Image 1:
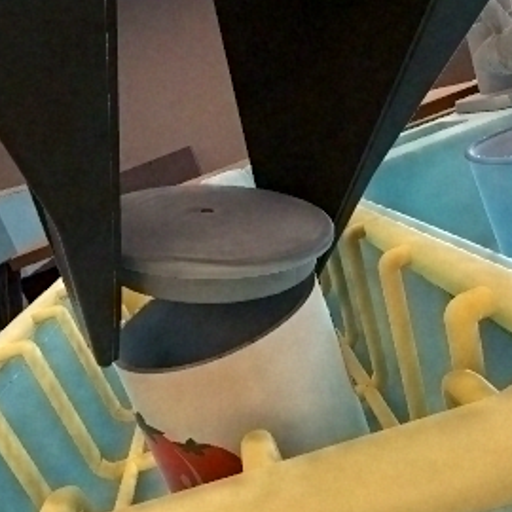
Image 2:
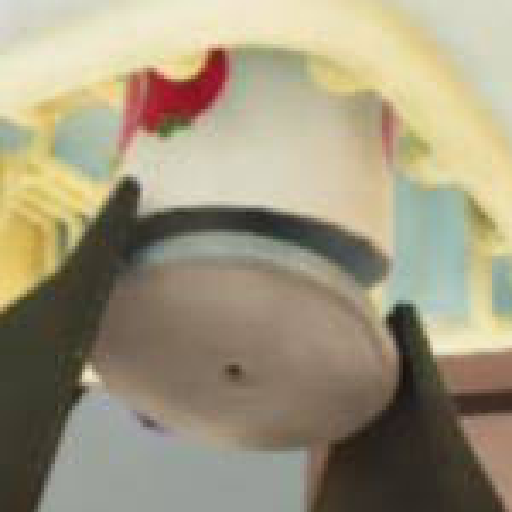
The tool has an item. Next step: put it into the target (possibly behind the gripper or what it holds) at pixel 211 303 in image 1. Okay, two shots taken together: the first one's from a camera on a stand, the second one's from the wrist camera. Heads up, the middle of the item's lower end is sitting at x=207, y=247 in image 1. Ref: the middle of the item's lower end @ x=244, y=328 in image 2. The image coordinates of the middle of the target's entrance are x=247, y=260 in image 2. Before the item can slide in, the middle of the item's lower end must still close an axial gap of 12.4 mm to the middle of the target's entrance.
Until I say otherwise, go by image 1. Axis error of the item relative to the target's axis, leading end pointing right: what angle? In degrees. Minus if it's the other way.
-20
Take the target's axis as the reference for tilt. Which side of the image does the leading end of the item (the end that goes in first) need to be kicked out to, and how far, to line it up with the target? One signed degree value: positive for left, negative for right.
-20°
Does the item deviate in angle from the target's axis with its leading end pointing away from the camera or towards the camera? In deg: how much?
Away, 10°
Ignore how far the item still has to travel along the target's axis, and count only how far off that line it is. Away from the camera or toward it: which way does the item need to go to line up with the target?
away
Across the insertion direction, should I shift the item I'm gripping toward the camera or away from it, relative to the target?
I should shift it away from the camera.
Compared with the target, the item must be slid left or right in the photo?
Left
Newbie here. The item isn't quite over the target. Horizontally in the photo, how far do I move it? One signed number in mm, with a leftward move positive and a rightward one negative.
+3.4 mm
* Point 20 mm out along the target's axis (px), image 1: x=175, y=215
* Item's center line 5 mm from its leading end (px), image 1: x=207, y=223
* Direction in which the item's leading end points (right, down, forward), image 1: [-0.01, 0.95, 0.30]
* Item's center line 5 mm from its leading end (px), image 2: x=238, y=355
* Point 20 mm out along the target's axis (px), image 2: x=237, y=385
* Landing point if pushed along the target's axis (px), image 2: x=249, y=249
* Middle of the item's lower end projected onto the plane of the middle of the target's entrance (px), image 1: x=229, y=303
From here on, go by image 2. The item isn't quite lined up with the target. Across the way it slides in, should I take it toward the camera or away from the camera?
away
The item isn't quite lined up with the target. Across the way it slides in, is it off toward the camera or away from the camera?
toward
